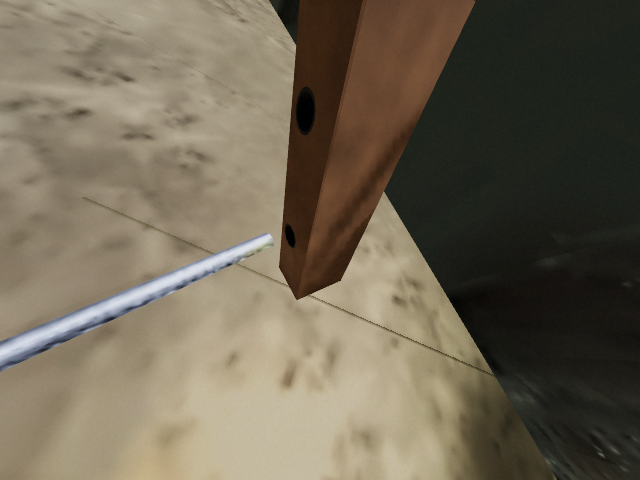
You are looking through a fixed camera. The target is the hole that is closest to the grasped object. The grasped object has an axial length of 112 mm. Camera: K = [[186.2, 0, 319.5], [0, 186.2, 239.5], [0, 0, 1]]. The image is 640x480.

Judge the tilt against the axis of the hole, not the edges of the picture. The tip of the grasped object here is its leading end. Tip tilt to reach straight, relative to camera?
3° toward the camera.

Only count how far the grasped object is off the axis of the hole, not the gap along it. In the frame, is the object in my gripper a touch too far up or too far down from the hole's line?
up

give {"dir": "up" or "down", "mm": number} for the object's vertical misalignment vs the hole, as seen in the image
{"dir": "up", "mm": 0.7}

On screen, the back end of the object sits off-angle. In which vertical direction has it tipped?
Down
